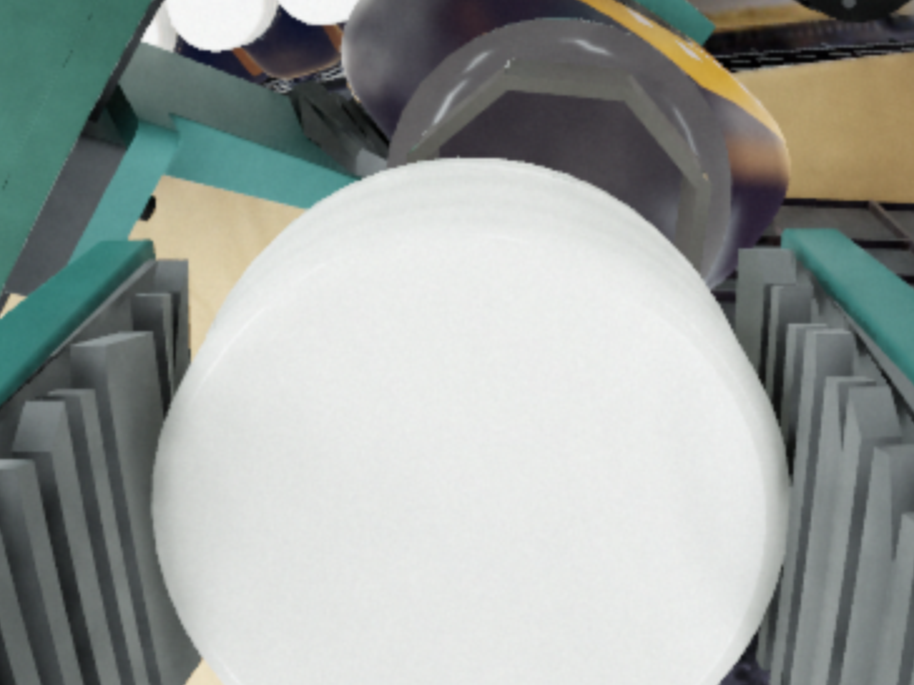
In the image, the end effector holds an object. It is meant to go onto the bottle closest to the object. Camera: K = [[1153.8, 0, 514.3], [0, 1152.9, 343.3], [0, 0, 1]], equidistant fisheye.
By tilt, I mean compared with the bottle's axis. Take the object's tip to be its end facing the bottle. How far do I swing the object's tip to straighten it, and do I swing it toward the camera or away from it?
2°, toward the camera
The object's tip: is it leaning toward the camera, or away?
away
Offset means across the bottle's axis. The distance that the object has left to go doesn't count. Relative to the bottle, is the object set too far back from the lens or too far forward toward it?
Too far back from the lens, 5.5 mm.
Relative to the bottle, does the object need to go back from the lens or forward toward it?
Forward toward the lens, 5.5 mm.
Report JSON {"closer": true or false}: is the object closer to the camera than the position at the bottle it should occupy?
{"closer": false}
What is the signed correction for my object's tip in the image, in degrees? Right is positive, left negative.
6°
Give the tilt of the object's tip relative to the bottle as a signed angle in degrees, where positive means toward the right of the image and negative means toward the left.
-6°
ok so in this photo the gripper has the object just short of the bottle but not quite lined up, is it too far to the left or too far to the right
too far to the left
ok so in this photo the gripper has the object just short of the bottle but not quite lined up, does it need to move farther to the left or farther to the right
farther to the right
